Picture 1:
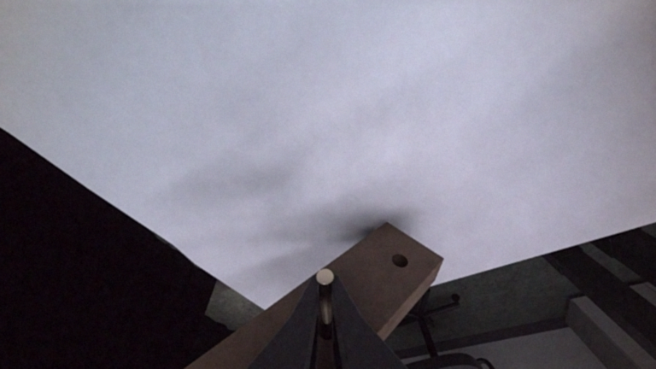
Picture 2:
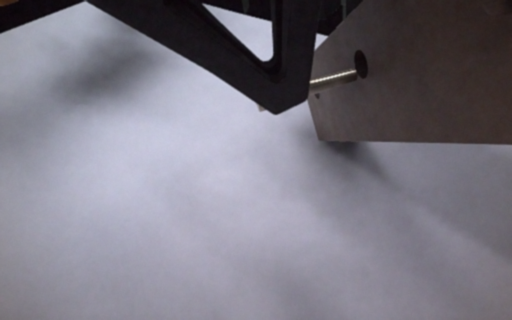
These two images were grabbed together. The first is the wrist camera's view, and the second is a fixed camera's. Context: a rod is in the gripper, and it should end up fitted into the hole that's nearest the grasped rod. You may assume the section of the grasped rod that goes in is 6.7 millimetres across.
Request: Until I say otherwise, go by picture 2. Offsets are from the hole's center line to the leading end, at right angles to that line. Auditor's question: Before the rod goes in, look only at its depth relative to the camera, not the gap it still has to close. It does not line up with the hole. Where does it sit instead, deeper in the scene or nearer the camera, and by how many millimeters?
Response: Deeper in the scene, 1.8 mm
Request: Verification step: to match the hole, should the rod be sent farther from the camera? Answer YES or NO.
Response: NO
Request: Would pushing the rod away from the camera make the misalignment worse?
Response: Yes
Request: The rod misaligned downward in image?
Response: Yes
